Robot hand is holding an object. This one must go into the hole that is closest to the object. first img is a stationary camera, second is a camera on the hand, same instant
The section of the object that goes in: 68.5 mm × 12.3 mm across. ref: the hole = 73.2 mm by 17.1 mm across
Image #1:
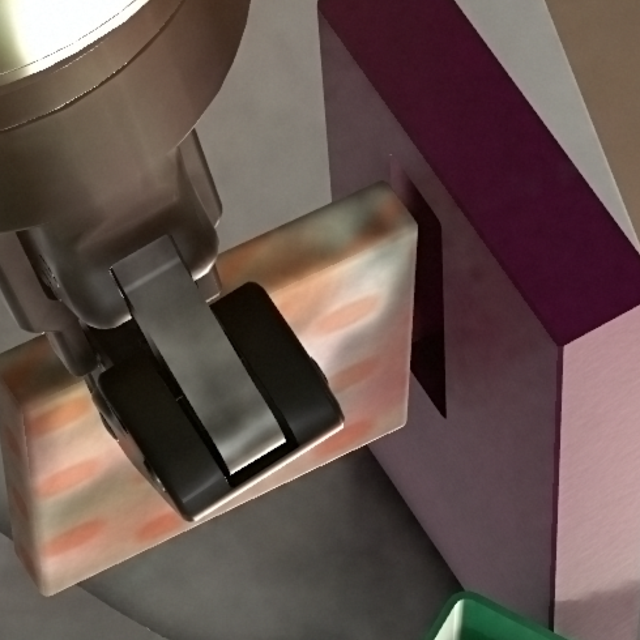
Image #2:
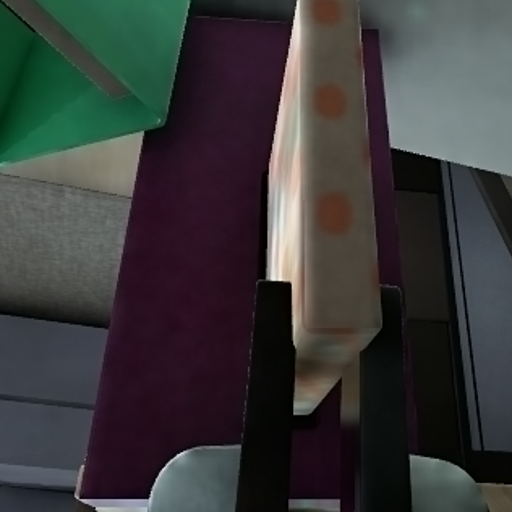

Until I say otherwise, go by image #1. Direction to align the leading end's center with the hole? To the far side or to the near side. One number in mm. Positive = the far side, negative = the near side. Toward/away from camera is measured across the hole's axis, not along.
0.1
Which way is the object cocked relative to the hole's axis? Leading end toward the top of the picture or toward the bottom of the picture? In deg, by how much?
1.3° down
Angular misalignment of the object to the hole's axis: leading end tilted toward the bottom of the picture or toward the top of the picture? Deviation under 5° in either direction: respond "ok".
ok
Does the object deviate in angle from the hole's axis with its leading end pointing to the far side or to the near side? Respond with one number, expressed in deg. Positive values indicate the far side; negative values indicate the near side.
3.6
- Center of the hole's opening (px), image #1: (419, 292)
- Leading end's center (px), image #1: (397, 305)
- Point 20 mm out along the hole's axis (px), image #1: (322, 343)
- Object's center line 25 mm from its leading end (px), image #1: (276, 366)
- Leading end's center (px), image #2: (288, 277)
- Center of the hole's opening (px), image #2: (288, 284)
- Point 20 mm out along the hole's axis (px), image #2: (294, 254)
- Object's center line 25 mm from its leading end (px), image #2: (295, 243)
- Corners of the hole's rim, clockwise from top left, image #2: (261, 169), (317, 172), (321, 429), (250, 428)
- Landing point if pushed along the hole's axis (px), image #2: (287, 284)
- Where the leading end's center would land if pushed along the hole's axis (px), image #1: (420, 293)
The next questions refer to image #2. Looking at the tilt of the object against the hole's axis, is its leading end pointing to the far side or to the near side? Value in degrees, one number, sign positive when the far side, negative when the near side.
3.8
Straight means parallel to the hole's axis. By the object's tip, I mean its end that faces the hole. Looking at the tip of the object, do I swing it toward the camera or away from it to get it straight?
Toward
